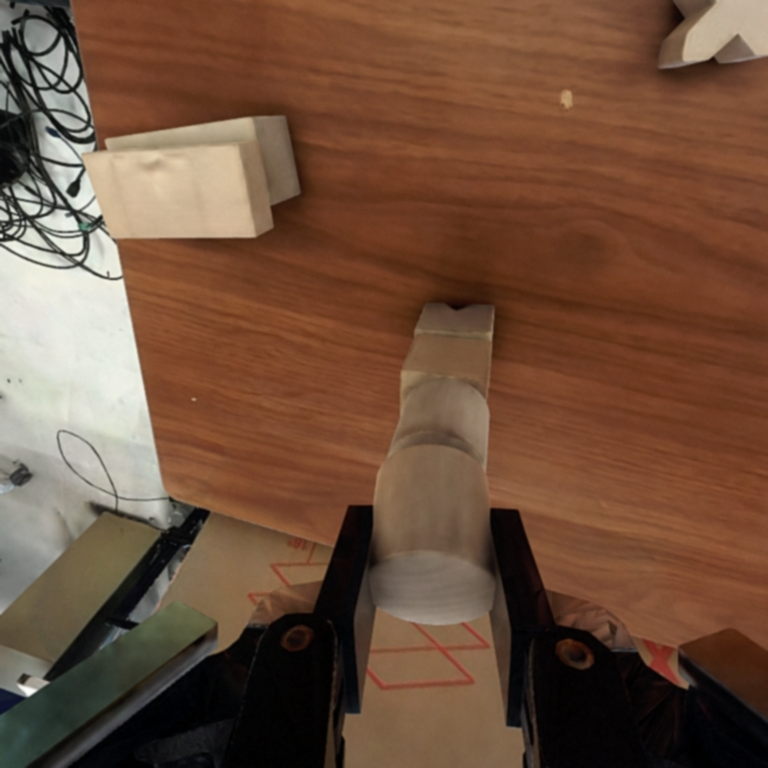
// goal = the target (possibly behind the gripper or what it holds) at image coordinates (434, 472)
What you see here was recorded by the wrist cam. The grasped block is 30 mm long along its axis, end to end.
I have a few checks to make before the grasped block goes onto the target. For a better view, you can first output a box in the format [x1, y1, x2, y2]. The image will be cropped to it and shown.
[240, 290, 560, 610]
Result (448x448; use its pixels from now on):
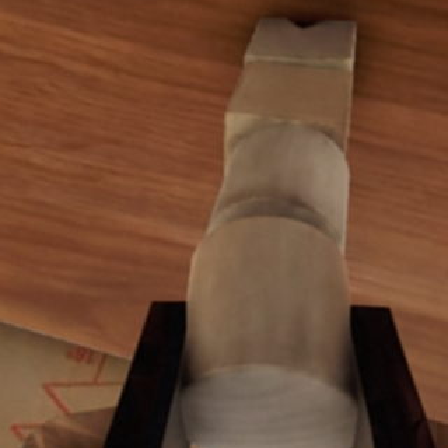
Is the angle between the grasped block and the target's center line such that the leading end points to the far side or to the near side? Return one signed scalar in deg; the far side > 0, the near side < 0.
-5
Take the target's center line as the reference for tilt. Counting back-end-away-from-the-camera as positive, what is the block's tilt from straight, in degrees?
5 degrees
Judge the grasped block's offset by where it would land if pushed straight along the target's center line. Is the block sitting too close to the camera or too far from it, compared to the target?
Too close
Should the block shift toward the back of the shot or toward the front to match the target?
Toward the back
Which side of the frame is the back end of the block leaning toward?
Right
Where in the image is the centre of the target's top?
(271, 256)
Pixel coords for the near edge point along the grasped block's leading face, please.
(280, 214)
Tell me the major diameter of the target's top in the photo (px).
140
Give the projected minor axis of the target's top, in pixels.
104
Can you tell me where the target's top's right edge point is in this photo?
(342, 272)
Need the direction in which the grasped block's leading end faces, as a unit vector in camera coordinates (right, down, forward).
[0.09, -0.60, 0.80]
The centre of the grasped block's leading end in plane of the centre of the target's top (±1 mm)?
No
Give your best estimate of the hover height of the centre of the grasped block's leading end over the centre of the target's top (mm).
10.1
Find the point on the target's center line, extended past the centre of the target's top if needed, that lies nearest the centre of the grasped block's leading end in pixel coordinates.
(264, 291)
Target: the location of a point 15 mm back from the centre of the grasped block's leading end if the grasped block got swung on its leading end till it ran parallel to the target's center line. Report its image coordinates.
(255, 331)
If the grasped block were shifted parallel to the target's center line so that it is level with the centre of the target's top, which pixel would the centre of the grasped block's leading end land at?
(275, 235)
